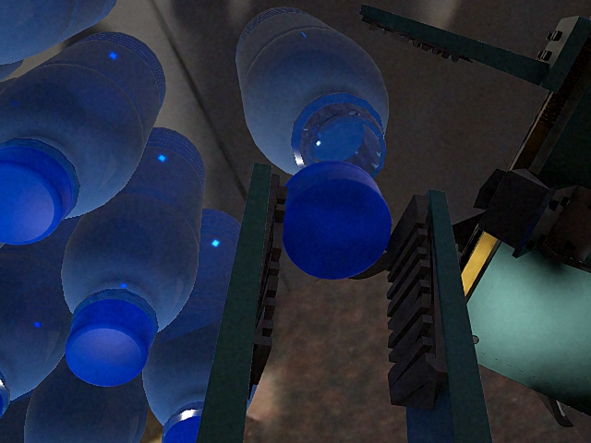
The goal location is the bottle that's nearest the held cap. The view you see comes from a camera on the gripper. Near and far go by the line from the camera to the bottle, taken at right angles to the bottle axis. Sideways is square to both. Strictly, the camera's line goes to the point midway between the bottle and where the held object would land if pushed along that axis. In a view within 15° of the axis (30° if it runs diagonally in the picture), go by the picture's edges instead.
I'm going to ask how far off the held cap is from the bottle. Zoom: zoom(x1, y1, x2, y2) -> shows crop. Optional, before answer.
zoom(190, 70, 420, 300)
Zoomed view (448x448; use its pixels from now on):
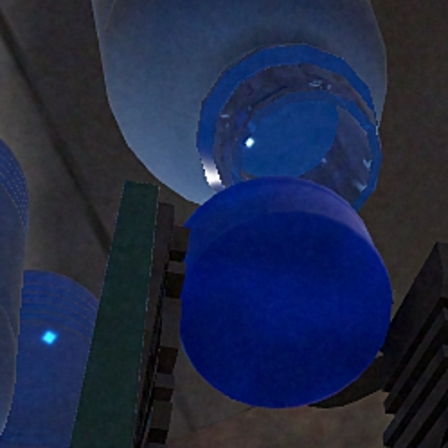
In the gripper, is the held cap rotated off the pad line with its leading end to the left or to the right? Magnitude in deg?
4 degrees left
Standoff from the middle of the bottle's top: 25.4 mm
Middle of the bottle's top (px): (307, 164)
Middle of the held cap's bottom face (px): (270, 274)
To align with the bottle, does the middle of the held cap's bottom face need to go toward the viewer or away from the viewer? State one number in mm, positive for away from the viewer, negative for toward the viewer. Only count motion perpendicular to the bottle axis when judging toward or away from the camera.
-1.7
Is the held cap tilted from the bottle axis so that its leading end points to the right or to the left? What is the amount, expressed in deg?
1 degree right
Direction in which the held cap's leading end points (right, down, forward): [-0.11, -0.44, 0.89]
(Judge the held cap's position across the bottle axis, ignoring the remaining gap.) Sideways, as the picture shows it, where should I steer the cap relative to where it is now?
Further right
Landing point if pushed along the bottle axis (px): (243, 211)
